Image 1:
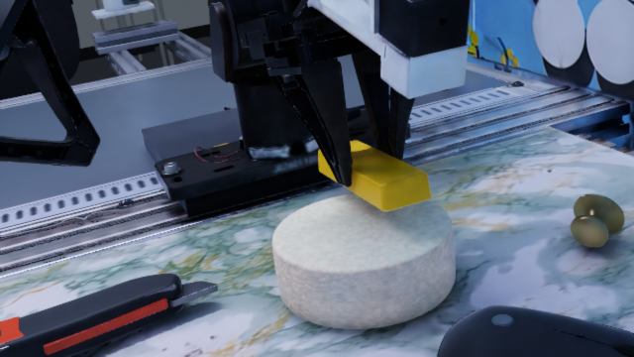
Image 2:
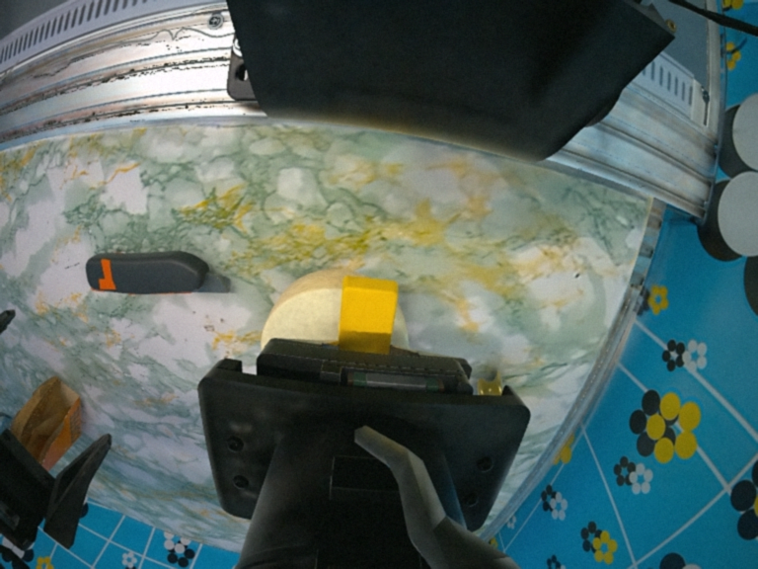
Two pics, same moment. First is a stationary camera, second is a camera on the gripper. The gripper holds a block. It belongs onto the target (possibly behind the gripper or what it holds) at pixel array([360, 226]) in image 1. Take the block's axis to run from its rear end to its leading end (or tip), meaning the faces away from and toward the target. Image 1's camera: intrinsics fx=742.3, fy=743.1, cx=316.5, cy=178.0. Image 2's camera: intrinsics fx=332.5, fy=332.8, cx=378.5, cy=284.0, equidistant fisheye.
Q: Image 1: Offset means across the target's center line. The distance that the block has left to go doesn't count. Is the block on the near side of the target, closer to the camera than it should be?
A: No

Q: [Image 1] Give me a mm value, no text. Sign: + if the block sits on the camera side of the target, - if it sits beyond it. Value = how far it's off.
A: -24.6

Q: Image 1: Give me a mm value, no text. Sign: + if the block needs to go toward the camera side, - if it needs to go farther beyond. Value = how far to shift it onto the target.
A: 24.6

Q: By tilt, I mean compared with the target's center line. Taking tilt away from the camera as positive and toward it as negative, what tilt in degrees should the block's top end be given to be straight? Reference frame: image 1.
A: -3°

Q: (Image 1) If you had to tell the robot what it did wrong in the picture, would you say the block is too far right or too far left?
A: I'd say it's too far right.

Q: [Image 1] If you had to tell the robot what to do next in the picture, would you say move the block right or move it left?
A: I'd say move it left.
